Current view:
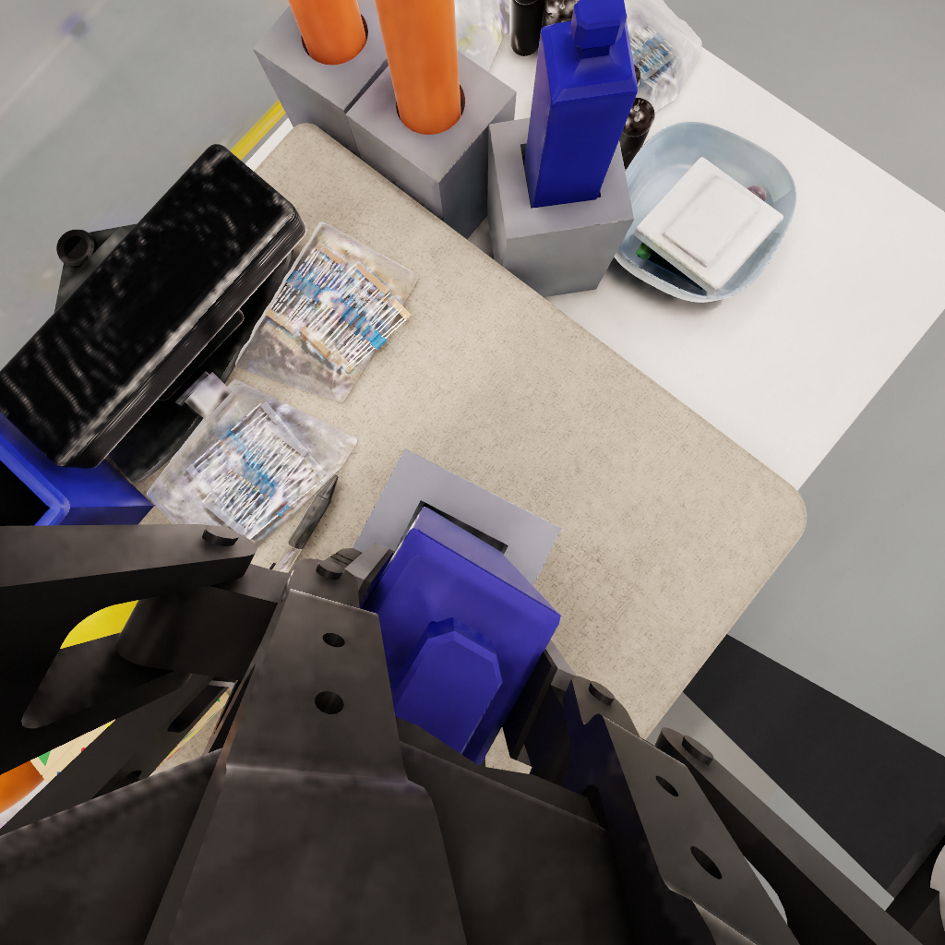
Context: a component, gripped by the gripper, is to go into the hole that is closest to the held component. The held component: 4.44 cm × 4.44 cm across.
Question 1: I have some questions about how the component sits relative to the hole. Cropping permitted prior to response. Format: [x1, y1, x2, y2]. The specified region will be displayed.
[250, 410, 610, 770]
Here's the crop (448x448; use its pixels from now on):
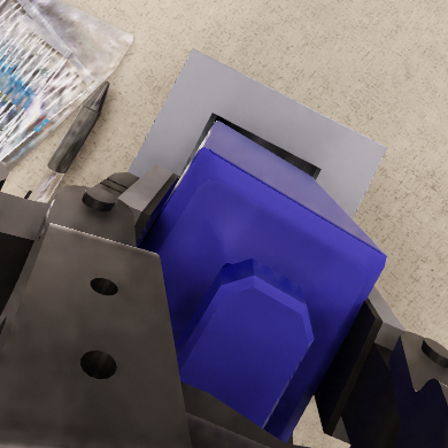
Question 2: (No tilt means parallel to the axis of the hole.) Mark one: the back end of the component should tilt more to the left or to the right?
left
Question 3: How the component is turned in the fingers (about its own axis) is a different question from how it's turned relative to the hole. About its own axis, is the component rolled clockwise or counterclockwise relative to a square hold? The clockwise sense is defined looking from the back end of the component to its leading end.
clockwise
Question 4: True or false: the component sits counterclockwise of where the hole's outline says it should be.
False.
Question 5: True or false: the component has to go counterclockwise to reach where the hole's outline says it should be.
True.
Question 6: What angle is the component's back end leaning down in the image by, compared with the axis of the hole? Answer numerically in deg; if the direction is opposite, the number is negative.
2
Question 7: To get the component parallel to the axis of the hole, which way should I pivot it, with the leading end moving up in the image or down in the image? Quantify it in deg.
down, 2°
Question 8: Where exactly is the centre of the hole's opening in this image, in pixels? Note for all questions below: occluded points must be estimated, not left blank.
[238, 196]
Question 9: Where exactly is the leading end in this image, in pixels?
[235, 199]
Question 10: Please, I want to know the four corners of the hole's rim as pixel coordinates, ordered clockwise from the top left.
[212, 111], [322, 168], [265, 283], [154, 223]
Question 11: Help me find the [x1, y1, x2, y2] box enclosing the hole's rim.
[154, 111, 322, 283]
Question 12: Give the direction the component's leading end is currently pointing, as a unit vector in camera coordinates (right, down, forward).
[-0.11, 0.04, 0.99]
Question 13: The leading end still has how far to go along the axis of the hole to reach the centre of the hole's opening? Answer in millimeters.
Unclear when looking along the axis: probably 0 to 15 mm. A look from the side would settle it.
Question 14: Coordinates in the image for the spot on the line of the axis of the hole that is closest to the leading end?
[236, 199]
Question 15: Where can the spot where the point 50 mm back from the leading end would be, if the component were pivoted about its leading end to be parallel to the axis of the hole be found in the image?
[210, 241]
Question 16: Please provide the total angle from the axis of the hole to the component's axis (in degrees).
8°
